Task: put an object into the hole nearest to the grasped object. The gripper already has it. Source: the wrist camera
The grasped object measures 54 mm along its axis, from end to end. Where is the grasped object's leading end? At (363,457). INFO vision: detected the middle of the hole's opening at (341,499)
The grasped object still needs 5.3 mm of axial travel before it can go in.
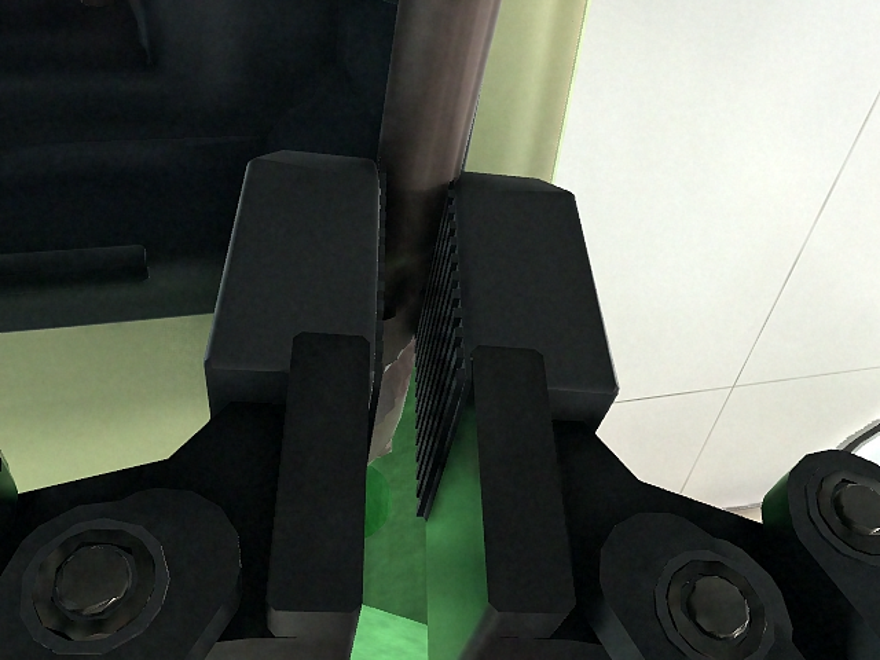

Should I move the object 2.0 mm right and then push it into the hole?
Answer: Not yet. That move goes the wrong way. Swing the object's tail end 4° left and 5° away from the camera, pivoting on its leading end. Shift the object 2.0 mm left. Then push it straight in.
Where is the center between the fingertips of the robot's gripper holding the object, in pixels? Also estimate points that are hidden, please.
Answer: (402,185)
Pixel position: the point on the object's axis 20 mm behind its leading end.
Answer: (386,334)
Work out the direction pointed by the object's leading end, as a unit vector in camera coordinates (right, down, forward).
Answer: [-0.17, 0.63, 0.76]
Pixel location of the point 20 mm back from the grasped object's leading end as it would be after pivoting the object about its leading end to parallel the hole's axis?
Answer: (371,317)
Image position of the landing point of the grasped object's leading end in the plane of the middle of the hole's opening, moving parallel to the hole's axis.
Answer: (361,486)
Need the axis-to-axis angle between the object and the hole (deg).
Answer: 6
